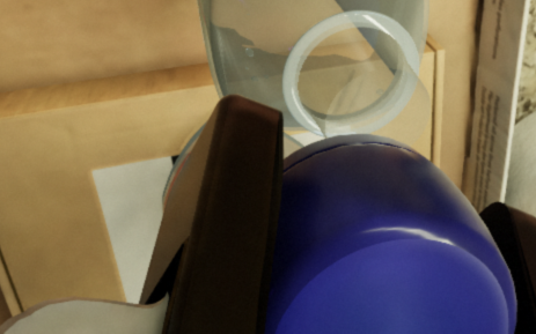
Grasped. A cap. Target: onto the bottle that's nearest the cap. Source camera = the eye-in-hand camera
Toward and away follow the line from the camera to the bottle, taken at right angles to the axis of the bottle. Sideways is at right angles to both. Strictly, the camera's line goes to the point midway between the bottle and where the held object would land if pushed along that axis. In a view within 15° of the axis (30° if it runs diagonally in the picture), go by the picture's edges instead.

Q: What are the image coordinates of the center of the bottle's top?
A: (379, 118)
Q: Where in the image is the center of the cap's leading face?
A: (347, 232)
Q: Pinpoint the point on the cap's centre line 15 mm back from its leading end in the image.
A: (375, 304)
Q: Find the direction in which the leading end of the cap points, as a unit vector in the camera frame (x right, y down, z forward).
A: [-0.23, -0.25, 0.94]
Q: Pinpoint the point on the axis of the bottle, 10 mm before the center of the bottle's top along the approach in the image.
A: (396, 145)
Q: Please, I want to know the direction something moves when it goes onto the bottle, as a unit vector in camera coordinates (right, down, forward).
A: [-0.30, -0.42, 0.86]
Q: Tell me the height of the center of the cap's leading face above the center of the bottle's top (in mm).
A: 36 mm
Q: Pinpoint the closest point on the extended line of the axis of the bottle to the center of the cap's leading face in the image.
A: (458, 242)
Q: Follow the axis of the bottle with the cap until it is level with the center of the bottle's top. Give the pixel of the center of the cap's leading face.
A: (293, 103)
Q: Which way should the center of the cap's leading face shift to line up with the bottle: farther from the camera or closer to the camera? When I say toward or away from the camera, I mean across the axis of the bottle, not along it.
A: Farther
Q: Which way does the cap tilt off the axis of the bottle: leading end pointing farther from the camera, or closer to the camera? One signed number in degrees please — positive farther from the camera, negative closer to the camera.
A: 12
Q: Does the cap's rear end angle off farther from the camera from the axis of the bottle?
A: No
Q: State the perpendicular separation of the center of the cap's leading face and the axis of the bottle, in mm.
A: 19 mm
